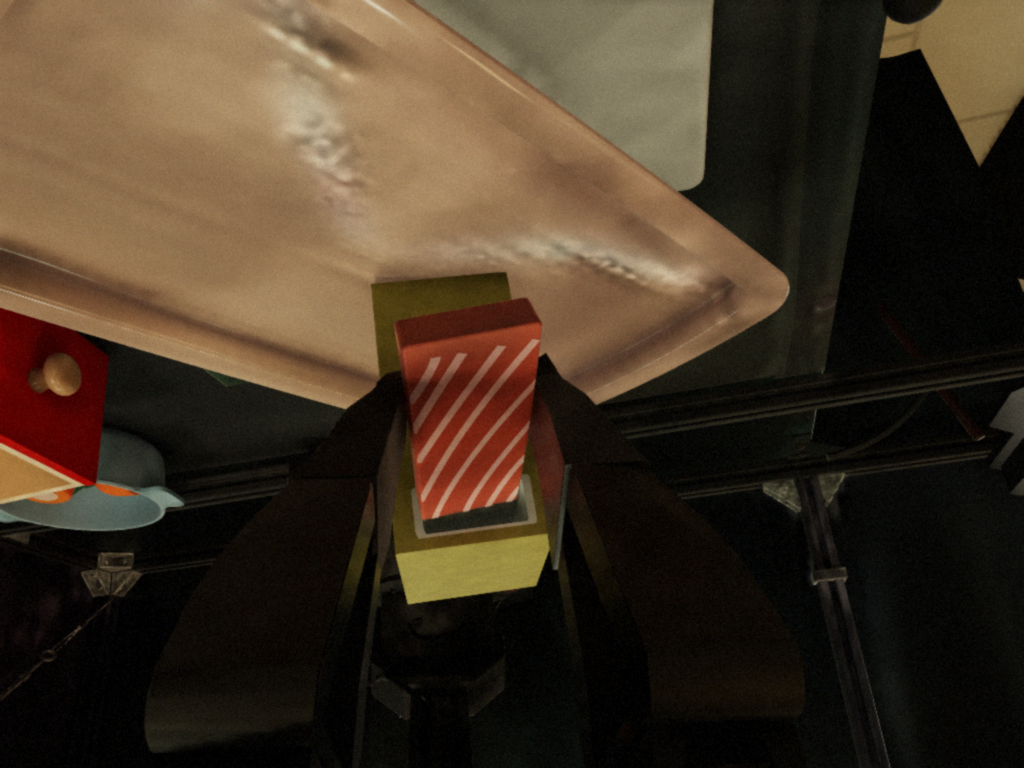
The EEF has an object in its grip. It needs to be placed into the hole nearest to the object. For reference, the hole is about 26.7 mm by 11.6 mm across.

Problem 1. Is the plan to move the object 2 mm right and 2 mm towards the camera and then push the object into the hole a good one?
No. Tilt the object's tail end 2.2 degrees towards the camera, pivoting on its leading end. Twist it 5.5 degrees clockwise, as seen from its tail end. Then make that move, and guide it straight in.
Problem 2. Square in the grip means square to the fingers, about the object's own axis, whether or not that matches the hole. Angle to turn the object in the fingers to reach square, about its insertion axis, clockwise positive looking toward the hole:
+12.3°
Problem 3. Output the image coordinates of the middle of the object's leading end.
(466, 495)
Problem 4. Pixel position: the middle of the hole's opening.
(473, 505)
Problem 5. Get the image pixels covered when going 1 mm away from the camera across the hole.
3.8
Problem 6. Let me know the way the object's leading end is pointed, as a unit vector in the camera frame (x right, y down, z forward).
[-0.05, 0.50, 0.87]
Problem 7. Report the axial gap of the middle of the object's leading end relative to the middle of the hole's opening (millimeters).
3 mm
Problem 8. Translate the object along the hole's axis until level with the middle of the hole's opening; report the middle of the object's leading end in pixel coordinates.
(466, 499)
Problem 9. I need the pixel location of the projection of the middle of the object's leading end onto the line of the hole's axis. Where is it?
(474, 501)
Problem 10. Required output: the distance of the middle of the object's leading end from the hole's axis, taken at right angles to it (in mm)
3 mm
